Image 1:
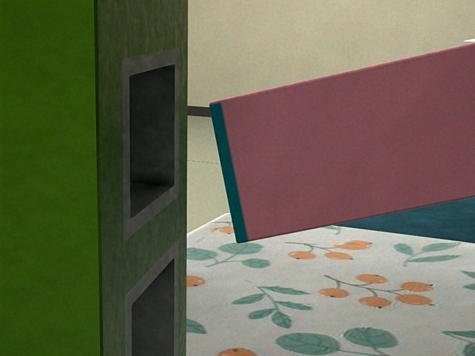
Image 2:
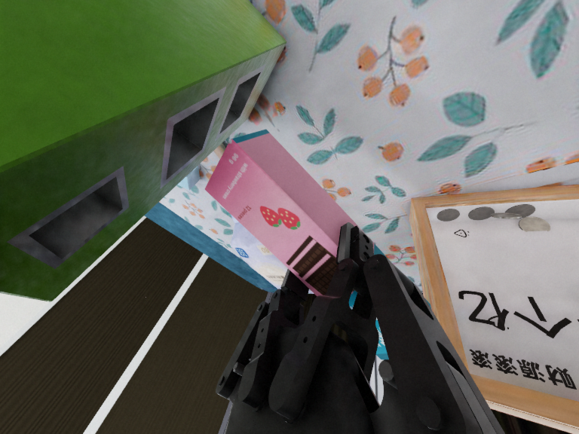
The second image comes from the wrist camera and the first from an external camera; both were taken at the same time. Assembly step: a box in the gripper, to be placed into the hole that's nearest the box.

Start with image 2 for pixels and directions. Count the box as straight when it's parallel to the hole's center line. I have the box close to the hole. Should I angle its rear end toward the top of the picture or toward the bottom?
Top

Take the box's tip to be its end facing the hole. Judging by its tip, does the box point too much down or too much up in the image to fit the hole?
up

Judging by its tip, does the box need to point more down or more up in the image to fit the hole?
down

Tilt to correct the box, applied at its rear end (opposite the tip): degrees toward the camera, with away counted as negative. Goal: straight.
-12°

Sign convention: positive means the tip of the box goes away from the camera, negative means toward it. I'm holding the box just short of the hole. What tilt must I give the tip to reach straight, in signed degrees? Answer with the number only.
-12

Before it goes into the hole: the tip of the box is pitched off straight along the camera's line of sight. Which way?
Away from the lens

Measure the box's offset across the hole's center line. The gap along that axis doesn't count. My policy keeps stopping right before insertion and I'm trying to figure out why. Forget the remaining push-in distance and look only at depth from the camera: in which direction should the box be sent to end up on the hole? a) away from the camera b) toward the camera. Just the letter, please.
b

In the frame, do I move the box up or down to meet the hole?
down

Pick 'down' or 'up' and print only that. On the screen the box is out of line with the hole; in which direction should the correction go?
down
